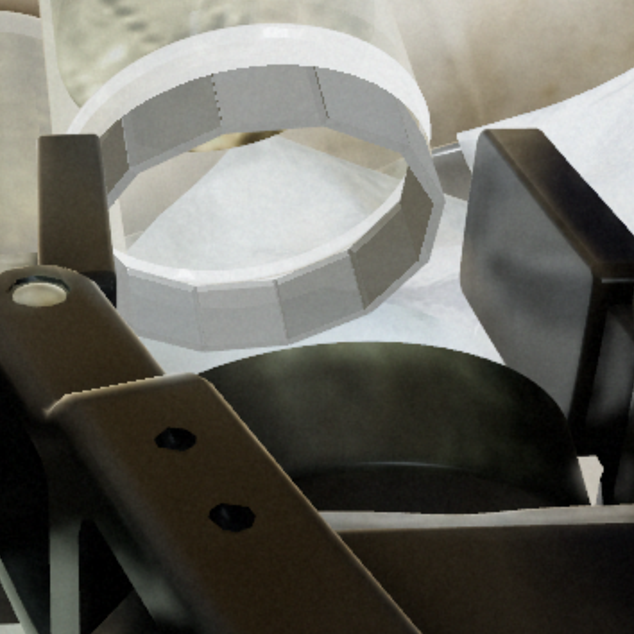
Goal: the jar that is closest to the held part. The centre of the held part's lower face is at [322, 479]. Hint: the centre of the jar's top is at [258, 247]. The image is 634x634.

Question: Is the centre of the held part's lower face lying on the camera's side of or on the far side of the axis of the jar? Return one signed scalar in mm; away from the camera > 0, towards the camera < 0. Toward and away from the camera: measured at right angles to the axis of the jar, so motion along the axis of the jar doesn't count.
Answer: -2

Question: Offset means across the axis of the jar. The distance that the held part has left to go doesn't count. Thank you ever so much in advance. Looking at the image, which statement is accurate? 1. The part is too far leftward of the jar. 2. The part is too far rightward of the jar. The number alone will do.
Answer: 2

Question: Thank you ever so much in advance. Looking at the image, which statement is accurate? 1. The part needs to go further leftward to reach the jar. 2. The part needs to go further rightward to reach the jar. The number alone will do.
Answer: 1

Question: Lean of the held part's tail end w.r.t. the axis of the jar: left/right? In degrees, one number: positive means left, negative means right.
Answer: 4

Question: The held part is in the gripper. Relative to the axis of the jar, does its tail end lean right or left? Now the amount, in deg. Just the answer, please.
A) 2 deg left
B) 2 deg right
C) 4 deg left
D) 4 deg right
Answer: C
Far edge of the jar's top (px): [282, 347]
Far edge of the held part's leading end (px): [345, 583]
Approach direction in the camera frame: [-0.09, -0.77, 0.64]
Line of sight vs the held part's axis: 61 deg
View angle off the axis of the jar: 53 deg
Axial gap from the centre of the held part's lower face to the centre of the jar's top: 33 mm
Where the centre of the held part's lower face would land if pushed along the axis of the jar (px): [264, 236]
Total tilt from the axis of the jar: 4 deg
